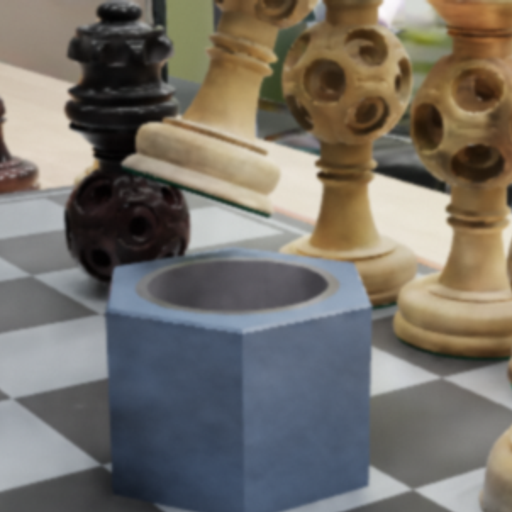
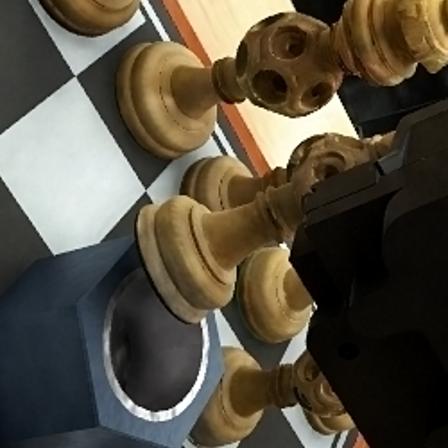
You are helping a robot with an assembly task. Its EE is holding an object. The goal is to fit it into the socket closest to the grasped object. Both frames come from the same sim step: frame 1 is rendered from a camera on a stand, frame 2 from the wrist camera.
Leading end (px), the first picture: (195, 194)
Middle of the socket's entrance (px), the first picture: (237, 284)
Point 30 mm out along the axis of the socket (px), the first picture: (235, 110)
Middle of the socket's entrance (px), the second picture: (159, 340)
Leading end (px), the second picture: (168, 265)
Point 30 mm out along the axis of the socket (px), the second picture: (266, 318)
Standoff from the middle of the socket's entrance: 12 mm
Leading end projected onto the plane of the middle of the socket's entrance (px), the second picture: (125, 276)
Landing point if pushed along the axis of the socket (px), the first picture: (197, 259)
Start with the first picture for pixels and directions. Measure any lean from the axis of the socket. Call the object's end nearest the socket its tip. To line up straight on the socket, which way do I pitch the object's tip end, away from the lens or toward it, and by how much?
Away from the lens, 13°
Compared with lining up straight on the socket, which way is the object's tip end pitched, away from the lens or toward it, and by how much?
Toward the lens, 13°
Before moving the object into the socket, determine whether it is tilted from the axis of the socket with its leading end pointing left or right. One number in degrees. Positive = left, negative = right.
19
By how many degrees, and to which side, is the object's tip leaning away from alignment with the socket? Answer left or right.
19 degrees, left
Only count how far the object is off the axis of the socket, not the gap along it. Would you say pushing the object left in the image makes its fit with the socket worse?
Yes
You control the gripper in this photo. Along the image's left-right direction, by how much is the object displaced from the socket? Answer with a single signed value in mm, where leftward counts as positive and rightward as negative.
+7 mm
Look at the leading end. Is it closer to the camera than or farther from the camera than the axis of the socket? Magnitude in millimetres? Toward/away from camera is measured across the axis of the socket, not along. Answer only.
16 mm farther
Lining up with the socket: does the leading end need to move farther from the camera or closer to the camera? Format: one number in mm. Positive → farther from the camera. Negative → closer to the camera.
-16
